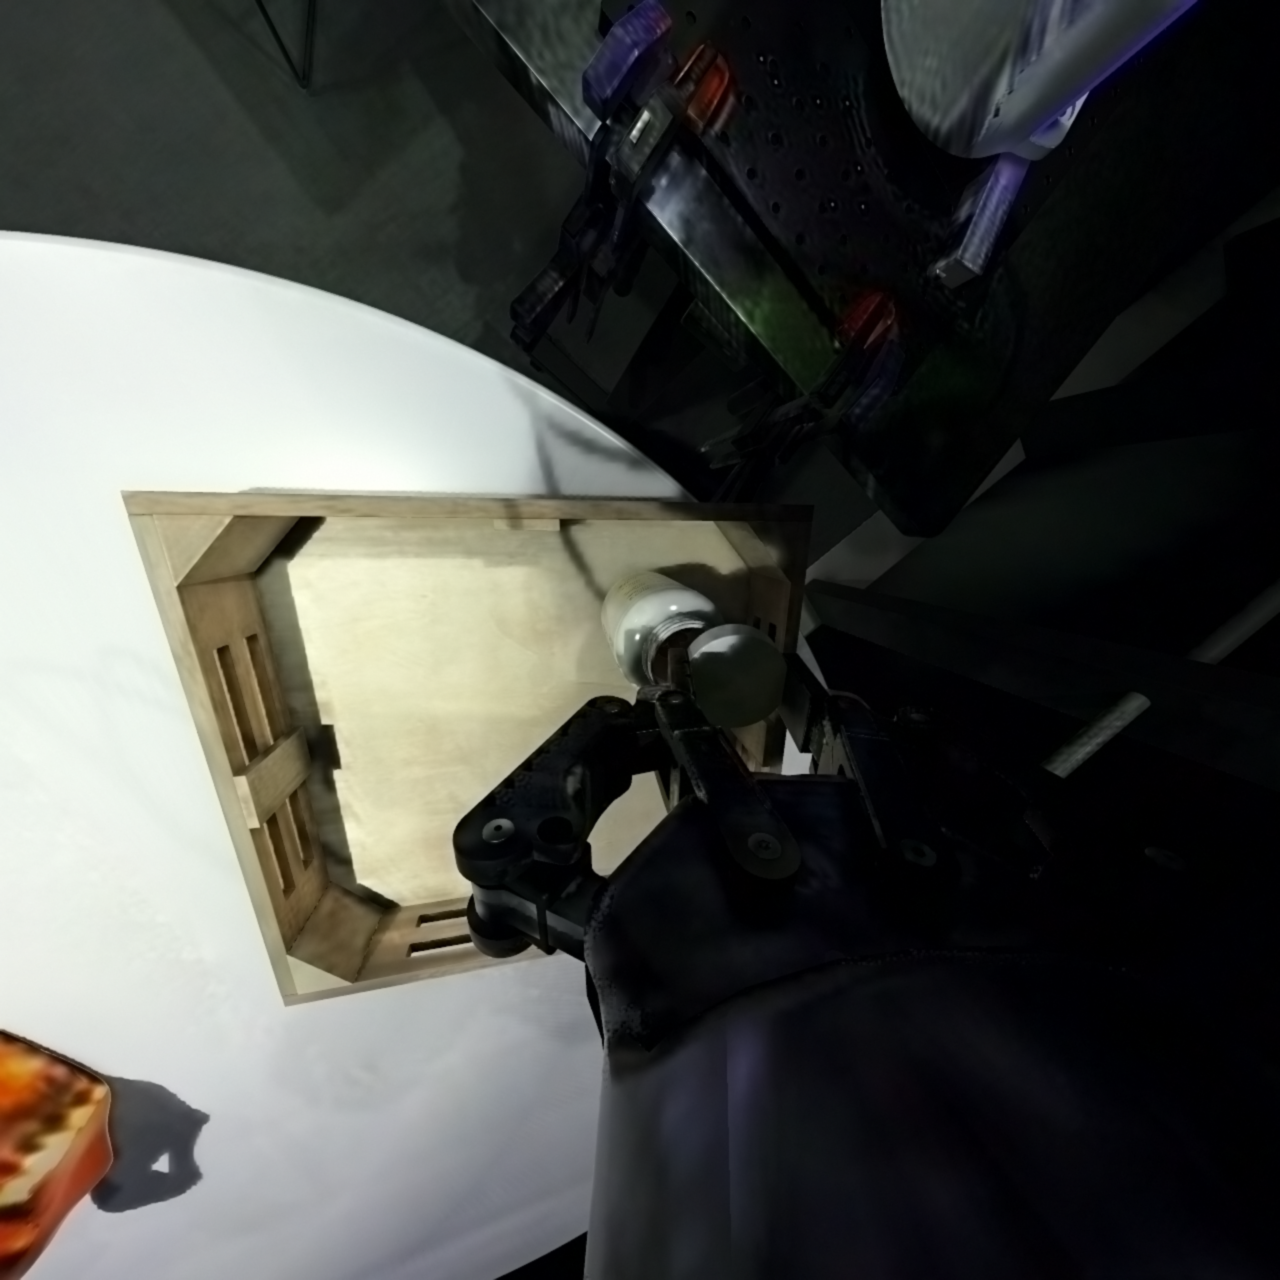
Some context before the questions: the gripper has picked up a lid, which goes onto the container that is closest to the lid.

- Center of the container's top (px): x=689, y=662
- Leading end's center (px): x=730, y=670
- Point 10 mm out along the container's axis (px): x=696, y=671
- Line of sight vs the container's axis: 26.9°
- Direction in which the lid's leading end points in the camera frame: [0.03, -0.37, 0.93]
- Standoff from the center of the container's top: 15.0 mm
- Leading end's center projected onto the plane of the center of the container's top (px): x=716, y=658
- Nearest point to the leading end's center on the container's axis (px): x=701, y=675
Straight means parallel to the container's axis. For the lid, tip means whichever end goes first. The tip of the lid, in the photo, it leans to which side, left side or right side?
right
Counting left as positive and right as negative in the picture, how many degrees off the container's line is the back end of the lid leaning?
13.3°
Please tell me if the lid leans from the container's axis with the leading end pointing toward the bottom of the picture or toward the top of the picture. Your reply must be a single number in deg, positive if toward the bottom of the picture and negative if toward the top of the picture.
-5.3
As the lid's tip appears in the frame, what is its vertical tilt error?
Tip tilted up
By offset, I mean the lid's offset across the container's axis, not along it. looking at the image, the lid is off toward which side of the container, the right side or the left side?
the right side
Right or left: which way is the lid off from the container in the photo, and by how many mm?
Right, 12.3 mm
